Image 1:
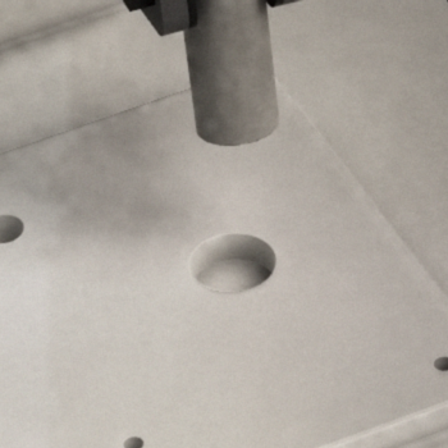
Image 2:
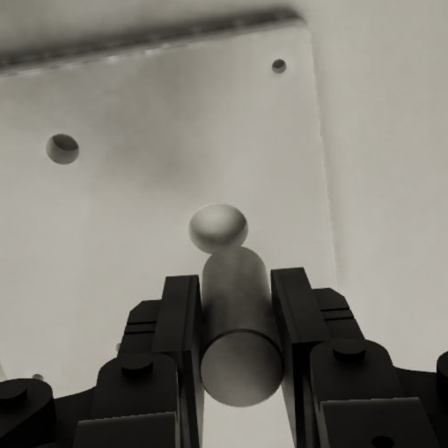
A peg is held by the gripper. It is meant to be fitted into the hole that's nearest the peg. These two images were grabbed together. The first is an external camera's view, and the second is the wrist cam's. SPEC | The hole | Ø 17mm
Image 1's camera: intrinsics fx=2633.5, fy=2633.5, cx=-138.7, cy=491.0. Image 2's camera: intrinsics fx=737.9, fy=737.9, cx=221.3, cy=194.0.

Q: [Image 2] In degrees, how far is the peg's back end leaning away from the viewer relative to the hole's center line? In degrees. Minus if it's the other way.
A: -13
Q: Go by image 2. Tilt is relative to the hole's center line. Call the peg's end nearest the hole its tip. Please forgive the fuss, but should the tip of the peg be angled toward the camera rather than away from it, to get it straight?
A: Yes
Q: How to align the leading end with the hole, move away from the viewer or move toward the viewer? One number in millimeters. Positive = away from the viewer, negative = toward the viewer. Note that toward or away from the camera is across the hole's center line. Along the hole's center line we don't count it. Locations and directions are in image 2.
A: 4
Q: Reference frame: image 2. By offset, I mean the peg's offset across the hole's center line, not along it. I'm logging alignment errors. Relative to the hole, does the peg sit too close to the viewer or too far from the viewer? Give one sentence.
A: It sits too close to the viewer.
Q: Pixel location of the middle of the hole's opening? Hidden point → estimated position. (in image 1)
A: x=232, y=262
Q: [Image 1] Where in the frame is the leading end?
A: x=238, y=127
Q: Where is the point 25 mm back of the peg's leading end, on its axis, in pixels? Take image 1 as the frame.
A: x=223, y=9
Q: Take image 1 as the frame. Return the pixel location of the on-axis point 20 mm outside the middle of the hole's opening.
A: x=226, y=187
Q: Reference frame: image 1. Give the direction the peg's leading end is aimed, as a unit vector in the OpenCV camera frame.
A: [0.19, 0.82, 0.55]
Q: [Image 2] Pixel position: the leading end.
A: x=234, y=275
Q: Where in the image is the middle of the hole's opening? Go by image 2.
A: x=217, y=229
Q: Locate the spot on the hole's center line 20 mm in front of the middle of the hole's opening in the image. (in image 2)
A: x=218, y=267
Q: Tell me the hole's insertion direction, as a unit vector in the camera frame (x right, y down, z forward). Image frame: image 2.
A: [-0.01, -0.46, 0.89]
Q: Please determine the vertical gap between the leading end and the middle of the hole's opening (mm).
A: 31 mm
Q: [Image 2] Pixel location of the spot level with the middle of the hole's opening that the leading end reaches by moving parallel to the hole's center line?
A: x=231, y=216
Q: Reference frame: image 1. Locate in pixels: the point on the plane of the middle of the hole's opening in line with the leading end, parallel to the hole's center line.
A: x=245, y=243
